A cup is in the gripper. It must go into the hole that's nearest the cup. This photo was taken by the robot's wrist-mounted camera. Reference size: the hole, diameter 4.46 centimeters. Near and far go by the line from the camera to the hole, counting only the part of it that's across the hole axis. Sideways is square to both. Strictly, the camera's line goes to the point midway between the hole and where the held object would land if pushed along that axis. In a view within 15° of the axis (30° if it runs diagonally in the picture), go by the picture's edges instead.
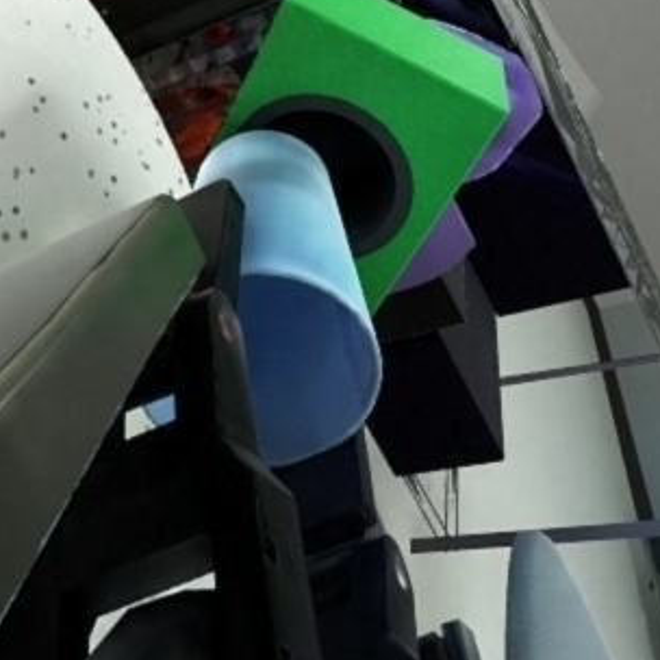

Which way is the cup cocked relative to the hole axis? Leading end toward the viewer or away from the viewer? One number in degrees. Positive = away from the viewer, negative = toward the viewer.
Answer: +6

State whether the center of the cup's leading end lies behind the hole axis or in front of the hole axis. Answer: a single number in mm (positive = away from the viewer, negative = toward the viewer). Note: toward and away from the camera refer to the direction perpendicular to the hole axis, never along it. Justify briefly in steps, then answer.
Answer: Leading end at (263, 188), hole at (317, 180)
Gap along the axis ≈ 5.4 mm
Pushed straight in, it lands at (268, 179)
Its miss has a component of 19.9 px away from the viewer
Scale that way ≈ 2.92 px/mm
Offset = 19.9 / 2.92 = 6.8 mm
Answer: +6.8

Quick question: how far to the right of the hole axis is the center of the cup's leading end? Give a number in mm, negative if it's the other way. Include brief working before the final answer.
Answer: Leading end at (263, 188), hole at (317, 180)
Gap along the axis ≈ 5.4 mm
Pushed straight in, it lands at (268, 179)
Its miss has a component of 45.3 px to the left
Scale that way ≈ 3.47 px/mm
Offset = 45.3 / 3.47 = 13.1 mm
Answer: -13.1

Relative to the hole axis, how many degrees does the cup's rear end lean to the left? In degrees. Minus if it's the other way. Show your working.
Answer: Leading end at (263, 188)
50 mm back along its center line: (258, 315)
If it were straight, that would be at (200, 310)
The difference has a component of 55.0 px to the right
At about 4.66 px/mm, that's 55.0 / 4.66 = 11.8 mm
Its rear end leans asin(11.8 / 50) = 14° that way, so its leading end points to the left
Answer: -14

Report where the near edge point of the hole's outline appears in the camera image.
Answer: (347, 118)

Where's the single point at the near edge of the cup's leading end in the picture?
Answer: (286, 132)

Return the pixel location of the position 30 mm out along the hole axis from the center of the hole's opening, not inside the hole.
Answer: (293, 243)
